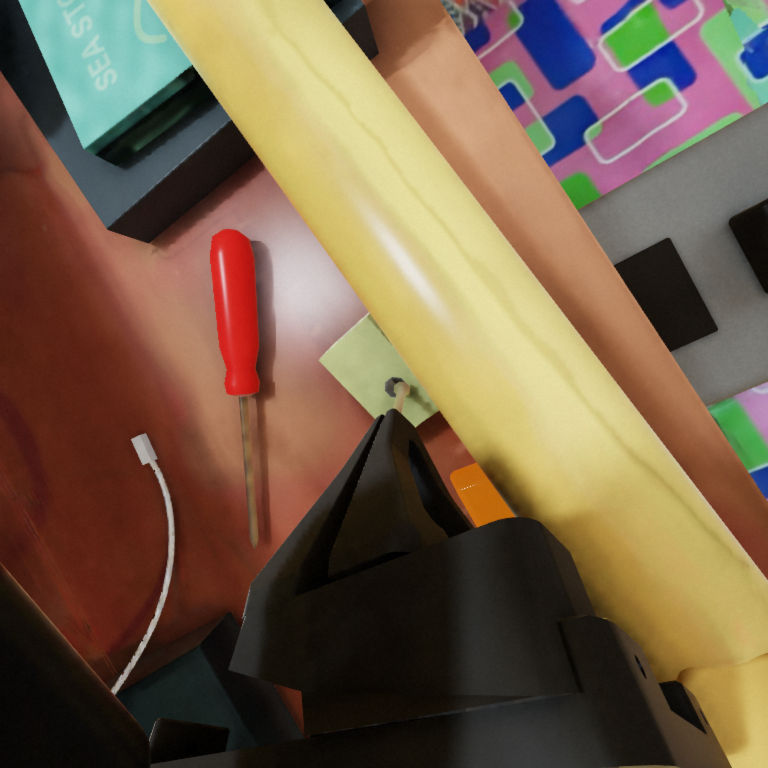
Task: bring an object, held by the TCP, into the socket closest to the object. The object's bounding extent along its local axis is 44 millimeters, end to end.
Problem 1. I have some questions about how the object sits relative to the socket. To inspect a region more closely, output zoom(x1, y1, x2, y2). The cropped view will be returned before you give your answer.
zoom(350, 340, 450, 440)
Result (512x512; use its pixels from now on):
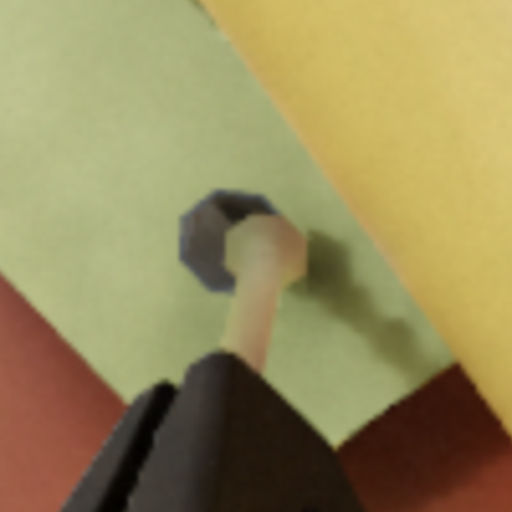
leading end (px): (267, 246)
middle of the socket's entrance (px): (235, 243)
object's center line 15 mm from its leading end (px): (248, 330)
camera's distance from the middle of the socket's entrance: 17.7 cm
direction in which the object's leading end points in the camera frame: [0.15, -0.46, 0.87]
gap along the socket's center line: 3.4 mm
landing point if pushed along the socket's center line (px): (270, 231)

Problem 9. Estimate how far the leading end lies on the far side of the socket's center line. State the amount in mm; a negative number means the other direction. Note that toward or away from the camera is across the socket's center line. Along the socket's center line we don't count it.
-2.0

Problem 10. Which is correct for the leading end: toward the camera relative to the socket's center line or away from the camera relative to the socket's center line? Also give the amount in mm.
toward, 2.0 mm

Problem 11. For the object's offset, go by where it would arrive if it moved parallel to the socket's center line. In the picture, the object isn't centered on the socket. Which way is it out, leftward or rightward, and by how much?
Rightward, 2.9 mm

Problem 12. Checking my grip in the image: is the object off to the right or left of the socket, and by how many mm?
Right, 2.9 mm

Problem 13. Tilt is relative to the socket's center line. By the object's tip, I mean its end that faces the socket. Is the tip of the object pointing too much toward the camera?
Yes
